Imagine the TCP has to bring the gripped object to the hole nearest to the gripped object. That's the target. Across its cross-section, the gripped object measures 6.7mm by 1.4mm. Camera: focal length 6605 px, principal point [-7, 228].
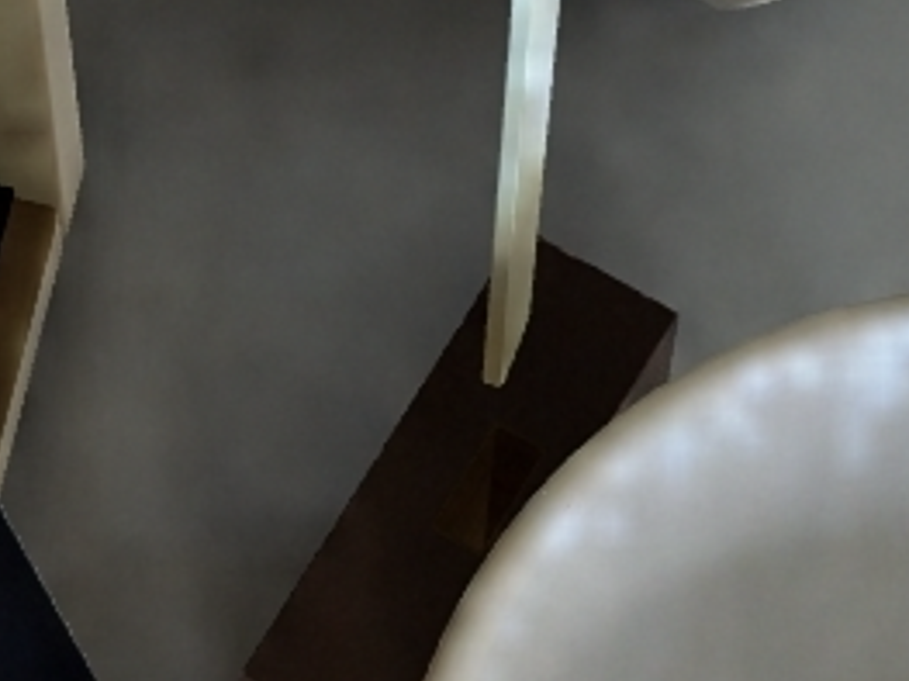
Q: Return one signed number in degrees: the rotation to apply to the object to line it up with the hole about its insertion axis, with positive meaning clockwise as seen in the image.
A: 10
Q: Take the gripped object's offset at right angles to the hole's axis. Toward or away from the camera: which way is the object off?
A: Away from the camera
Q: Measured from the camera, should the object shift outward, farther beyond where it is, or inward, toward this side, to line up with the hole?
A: Inward
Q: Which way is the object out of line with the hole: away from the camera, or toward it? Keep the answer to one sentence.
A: It is out of line away from the camera.
